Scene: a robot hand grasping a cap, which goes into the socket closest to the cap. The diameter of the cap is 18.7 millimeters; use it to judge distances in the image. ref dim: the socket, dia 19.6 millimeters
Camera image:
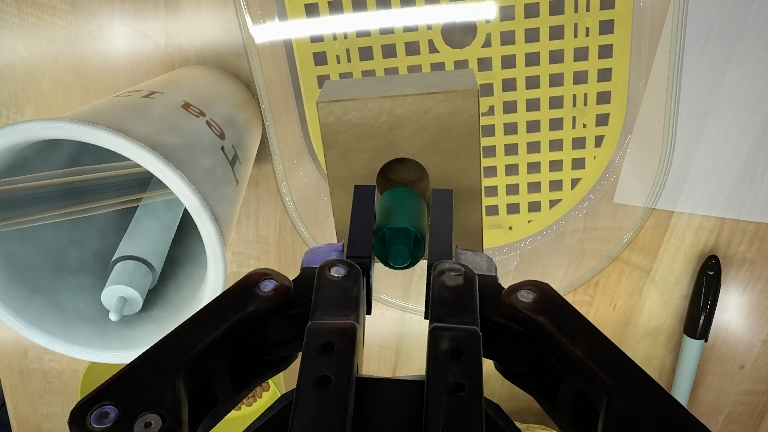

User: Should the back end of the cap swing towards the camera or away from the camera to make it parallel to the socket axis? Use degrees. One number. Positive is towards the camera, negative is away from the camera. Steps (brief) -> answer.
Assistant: If it were straight, the cap would be seen about 27° from end-on
It's seen about 23° from end-on
Its back end leans 27 - 23 = 4° towards the camera, so its leading end points away from the camera
Answer: -4
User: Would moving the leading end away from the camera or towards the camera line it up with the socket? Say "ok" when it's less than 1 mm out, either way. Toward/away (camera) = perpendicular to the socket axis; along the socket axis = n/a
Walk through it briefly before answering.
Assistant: Leading end at (401, 211), socket at (402, 182)
Gap along the axis ≈ 6.9 mm
Pushed straight in, it lands at (401, 202)
Its miss has a component of 20.4 px away from the camera
Scale that way ≈ 2.44 px/mm
Offset = 20.4 / 2.44 = 8.4 mm
Answer: towards
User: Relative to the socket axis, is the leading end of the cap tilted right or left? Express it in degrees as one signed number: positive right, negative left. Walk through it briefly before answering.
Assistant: Leading end at (401, 211)
30 mm back along its center line: (399, 247)
If it were straight, that would be at (399, 254)
The difference has a component of 0.1 px right
At about 3.14 px/mm, that's 0.1 / 3.14 = 0.0 mm
Its back end leans asin(0.0 / 30) = 0° that way
Answer: 0
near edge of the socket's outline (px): (404, 157)
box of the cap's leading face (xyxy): [375, 187, 427, 234]
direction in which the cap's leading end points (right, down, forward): [0.04, -0.39, 0.92]
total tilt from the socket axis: 5°
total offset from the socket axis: 8.4 mm
